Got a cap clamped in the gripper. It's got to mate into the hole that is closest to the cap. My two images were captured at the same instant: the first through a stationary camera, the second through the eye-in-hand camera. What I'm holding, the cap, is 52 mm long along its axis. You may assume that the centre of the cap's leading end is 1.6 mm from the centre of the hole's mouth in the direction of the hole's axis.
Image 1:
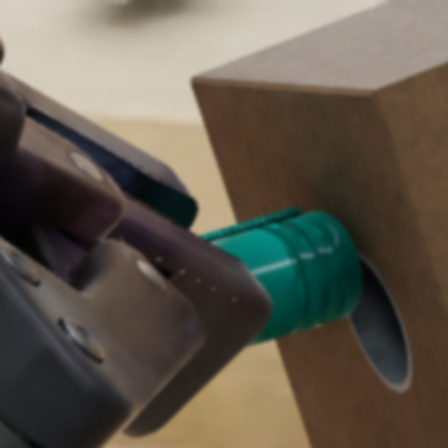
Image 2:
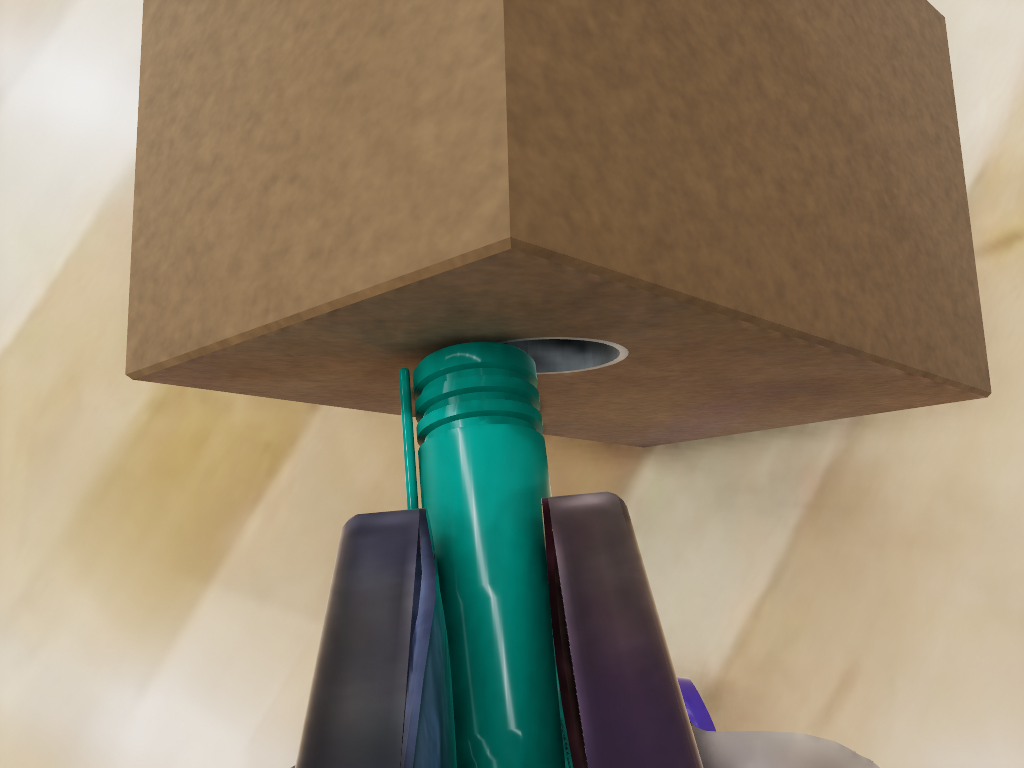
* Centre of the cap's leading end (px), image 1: (328, 258)
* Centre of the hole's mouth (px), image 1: (370, 313)
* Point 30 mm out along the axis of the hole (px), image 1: (123, 411)
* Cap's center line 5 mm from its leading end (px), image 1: (291, 270)
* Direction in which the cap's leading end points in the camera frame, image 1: [0.84, -0.27, 0.47]
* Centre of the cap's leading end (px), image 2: (466, 368)
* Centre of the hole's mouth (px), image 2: (534, 357)
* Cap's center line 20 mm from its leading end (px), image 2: (487, 569)
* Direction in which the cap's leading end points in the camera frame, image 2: [-0.11, -0.91, 0.41]
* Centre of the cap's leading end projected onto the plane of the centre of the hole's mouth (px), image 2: (465, 352)
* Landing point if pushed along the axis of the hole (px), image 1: (341, 253)

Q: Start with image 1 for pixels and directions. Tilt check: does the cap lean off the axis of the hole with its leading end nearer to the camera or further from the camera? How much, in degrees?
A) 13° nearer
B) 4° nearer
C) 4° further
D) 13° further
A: D

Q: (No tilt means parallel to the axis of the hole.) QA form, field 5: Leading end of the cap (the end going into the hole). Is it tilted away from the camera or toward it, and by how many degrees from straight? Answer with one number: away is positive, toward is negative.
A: 13°

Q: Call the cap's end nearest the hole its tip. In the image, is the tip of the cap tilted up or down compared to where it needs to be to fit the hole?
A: down

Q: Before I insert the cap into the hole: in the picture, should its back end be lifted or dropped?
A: Dropped

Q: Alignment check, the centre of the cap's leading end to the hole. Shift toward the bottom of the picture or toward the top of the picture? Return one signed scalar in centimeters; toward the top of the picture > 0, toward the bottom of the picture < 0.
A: -0.72

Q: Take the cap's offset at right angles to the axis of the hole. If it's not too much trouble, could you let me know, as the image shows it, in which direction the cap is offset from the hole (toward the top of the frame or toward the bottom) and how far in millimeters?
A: Toward the top of the frame, 7.2 mm

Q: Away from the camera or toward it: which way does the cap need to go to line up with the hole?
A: toward

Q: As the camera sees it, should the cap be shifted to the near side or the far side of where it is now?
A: the near side

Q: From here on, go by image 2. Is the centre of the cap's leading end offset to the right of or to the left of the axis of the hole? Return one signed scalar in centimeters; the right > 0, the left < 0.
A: -0.68

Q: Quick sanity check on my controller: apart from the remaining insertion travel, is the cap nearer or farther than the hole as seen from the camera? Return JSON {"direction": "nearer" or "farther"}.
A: {"direction": "nearer"}

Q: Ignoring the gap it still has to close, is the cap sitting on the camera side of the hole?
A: Yes
